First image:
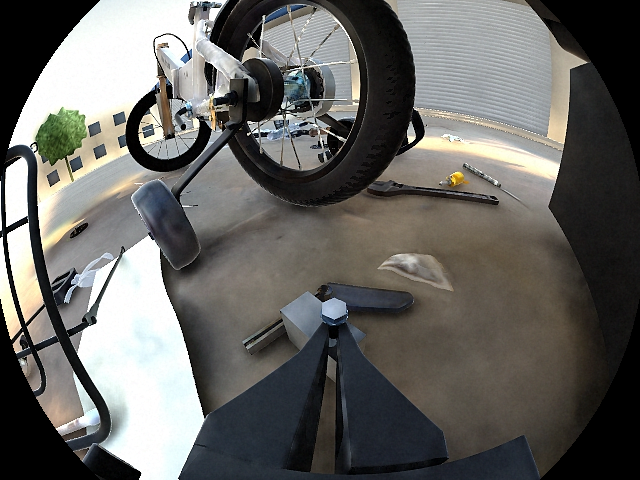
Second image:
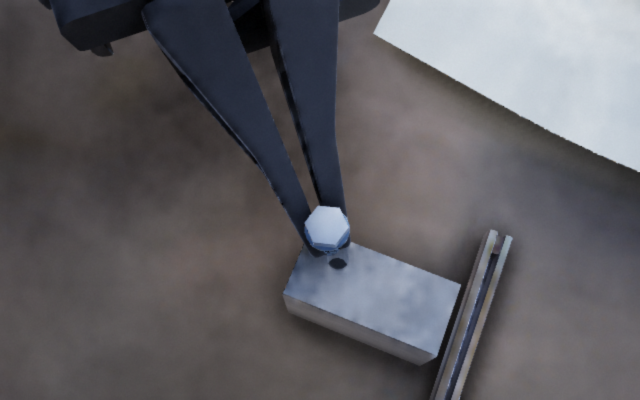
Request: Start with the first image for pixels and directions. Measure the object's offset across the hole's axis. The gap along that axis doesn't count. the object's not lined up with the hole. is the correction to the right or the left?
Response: to the left

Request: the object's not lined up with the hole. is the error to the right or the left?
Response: to the right

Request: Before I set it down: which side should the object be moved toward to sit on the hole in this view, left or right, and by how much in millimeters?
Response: Left, 1.9 millimeters

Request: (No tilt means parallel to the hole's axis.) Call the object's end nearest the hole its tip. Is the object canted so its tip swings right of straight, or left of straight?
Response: Left

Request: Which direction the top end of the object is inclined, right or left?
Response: It is inclined to the right.

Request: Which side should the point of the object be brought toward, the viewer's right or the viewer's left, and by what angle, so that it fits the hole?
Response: The viewer's right, 2°

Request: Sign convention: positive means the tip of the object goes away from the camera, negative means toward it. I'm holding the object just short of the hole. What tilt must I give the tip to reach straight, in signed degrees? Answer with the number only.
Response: -2

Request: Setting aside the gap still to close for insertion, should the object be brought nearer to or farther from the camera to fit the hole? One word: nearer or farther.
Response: farther
